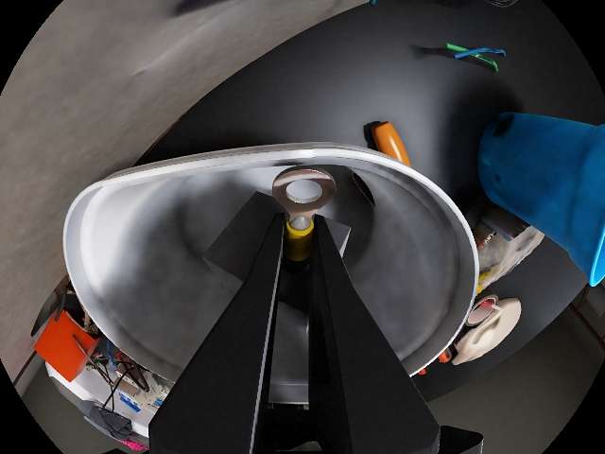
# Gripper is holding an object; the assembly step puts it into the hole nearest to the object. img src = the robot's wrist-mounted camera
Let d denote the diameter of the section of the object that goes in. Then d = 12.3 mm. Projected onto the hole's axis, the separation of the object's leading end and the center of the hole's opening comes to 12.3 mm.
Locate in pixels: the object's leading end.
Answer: [296, 247]
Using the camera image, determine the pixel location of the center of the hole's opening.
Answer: [293, 258]
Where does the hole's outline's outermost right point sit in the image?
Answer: [309, 256]
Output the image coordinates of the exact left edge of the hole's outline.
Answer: [276, 258]
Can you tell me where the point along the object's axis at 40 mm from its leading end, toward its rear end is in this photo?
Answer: [305, 180]
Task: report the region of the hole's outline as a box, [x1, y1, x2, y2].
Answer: [276, 243, 309, 273]
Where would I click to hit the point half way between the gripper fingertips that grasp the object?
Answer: [298, 223]
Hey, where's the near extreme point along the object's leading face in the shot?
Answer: [297, 261]
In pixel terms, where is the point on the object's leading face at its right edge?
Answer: [311, 246]
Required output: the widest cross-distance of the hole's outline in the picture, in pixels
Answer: 33 px
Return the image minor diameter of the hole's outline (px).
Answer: 29 px
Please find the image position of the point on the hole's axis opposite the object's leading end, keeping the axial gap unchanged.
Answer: [292, 243]
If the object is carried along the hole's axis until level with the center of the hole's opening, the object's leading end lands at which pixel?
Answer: [297, 261]
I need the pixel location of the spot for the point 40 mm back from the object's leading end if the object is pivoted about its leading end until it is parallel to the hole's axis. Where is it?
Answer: [293, 169]
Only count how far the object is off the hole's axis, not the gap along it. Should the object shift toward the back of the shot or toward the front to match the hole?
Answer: Toward the back
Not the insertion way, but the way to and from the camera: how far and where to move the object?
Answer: 1.9 mm farther from the camera
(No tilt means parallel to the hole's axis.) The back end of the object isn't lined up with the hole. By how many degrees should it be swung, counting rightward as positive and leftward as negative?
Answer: -4.1°
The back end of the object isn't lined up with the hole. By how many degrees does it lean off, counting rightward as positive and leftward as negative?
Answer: +4.1°
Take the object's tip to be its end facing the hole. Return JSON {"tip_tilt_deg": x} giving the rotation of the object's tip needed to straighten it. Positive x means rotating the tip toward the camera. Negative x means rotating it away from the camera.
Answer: {"tip_tilt_deg": 6.0}
